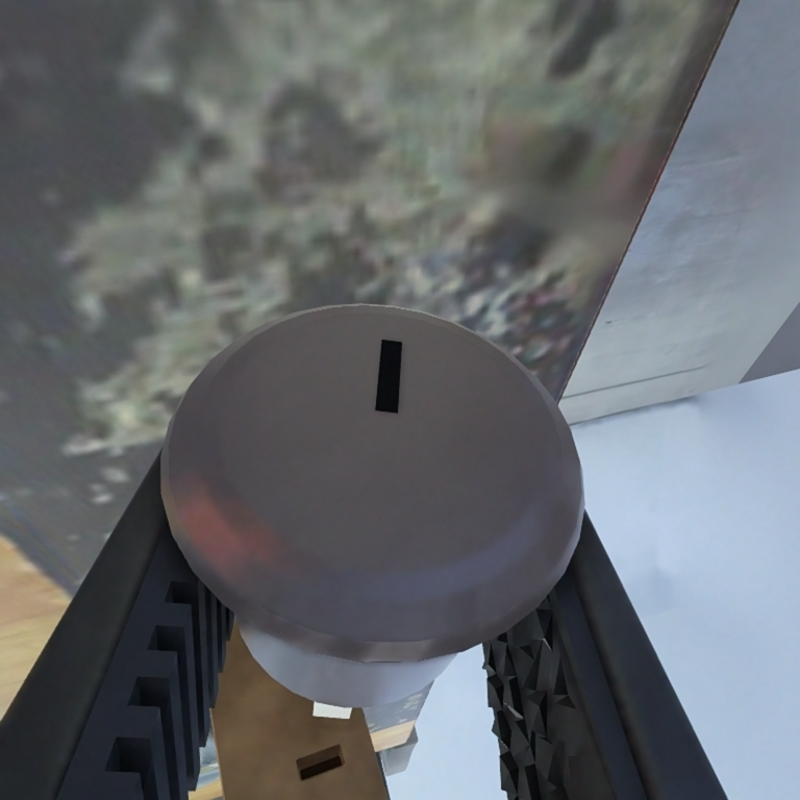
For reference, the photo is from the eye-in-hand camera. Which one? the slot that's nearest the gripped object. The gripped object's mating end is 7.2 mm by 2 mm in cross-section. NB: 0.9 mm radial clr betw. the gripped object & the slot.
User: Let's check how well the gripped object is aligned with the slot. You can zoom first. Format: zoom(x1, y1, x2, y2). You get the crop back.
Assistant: zoom(250, 620, 430, 800)
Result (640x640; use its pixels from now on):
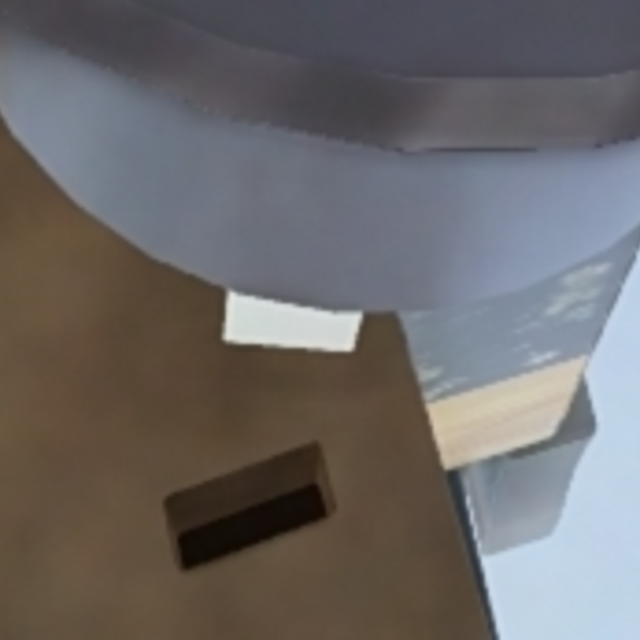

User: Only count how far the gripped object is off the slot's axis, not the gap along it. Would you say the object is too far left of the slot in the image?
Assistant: No

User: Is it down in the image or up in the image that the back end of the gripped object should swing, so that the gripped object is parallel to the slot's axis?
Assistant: Down

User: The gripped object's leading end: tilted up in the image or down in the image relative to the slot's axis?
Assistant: Down

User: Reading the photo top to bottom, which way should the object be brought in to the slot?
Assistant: Toward the bottom

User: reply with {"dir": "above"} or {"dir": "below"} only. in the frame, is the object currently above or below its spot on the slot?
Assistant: {"dir": "above"}

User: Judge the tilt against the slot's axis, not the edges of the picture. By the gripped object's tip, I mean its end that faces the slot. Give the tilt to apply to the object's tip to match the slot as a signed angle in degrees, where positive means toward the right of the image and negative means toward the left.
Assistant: +3.0°

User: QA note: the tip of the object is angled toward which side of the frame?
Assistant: Left

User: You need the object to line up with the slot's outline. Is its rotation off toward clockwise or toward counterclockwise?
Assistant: It's off toward clockwise.

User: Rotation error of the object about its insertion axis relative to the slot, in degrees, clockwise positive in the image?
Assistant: +22.2

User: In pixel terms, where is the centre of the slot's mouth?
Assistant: (249, 505)

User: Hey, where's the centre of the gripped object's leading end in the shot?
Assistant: (290, 328)

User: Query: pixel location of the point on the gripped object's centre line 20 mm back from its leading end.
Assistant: (310, 216)

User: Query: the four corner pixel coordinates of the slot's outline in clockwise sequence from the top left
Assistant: (160, 497), (319, 438), (338, 512), (177, 574)

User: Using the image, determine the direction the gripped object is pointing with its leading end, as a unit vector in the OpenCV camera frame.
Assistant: [-0.13, 0.65, 0.75]

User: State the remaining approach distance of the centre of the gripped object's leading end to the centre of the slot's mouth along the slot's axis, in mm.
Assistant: Unclear from nearly end-on: probably 0 to 9 mm. A look from the side would help.

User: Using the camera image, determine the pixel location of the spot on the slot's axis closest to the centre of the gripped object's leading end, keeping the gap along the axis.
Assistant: (248, 496)

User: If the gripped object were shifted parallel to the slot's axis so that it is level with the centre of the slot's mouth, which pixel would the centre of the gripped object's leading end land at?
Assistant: (290, 340)
